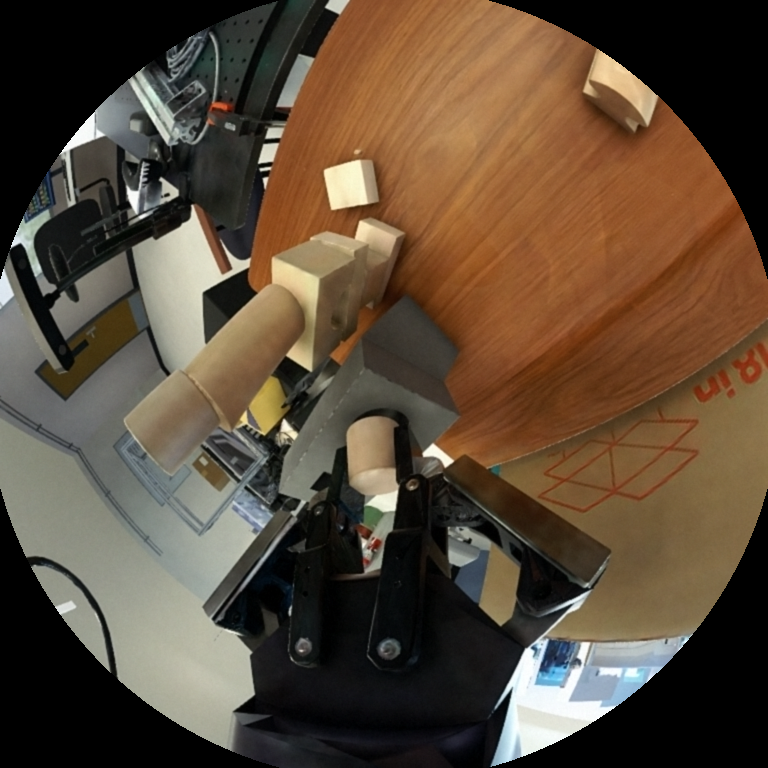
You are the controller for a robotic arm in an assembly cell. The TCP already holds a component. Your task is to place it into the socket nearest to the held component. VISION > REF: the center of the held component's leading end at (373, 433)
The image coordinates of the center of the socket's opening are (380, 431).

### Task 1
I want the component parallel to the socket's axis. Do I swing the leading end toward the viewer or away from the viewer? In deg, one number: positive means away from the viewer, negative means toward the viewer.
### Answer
8
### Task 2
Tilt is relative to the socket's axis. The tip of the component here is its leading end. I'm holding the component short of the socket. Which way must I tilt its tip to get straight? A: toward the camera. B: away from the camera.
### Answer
B
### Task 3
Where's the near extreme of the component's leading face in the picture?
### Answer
(370, 415)
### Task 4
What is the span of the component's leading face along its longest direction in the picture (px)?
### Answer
54
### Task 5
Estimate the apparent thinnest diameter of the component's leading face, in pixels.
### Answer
32
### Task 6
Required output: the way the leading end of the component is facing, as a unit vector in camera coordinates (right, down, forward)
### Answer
[-0.13, -0.68, 0.72]
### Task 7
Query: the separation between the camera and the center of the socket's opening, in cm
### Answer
15.0 cm
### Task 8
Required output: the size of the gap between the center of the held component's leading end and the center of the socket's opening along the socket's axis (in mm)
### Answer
3
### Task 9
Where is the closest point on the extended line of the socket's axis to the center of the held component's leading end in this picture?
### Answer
(381, 435)
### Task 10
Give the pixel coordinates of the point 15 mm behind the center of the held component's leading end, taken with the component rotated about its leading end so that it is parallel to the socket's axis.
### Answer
(376, 454)
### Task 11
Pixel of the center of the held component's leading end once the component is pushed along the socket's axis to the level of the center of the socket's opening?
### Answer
(373, 429)
